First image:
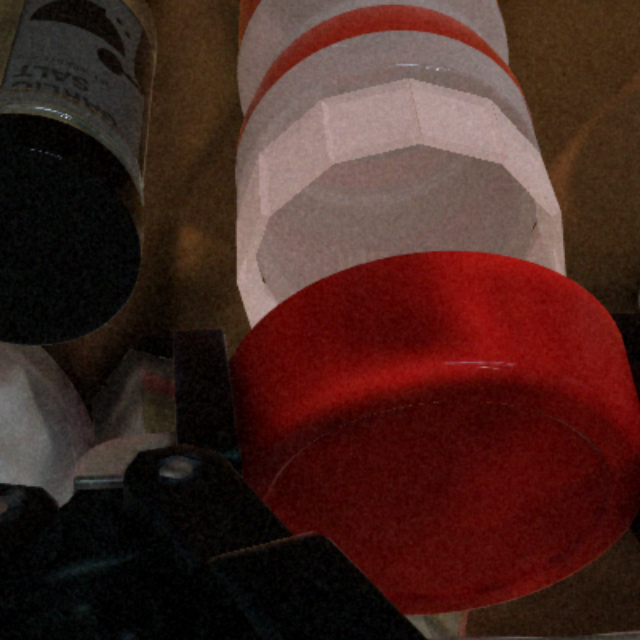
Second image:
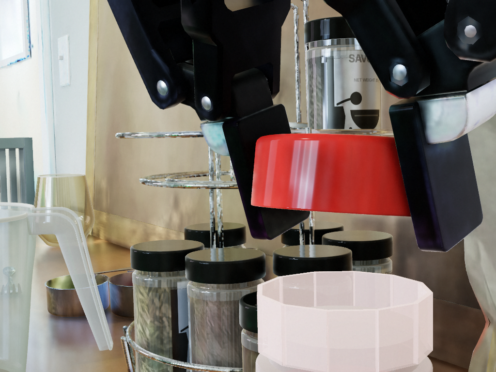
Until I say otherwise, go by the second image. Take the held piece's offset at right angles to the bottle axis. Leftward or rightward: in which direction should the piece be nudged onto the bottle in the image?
Leftward

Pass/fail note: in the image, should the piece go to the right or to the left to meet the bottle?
To the left

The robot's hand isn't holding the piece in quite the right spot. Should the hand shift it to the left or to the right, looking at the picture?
It should shift it to the left.

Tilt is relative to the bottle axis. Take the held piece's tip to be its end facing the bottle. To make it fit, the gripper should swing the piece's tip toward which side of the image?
Right

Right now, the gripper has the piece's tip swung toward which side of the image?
Left

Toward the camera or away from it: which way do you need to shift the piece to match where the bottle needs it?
Toward

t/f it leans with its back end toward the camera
false

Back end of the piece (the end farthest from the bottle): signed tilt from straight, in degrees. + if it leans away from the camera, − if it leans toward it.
5°
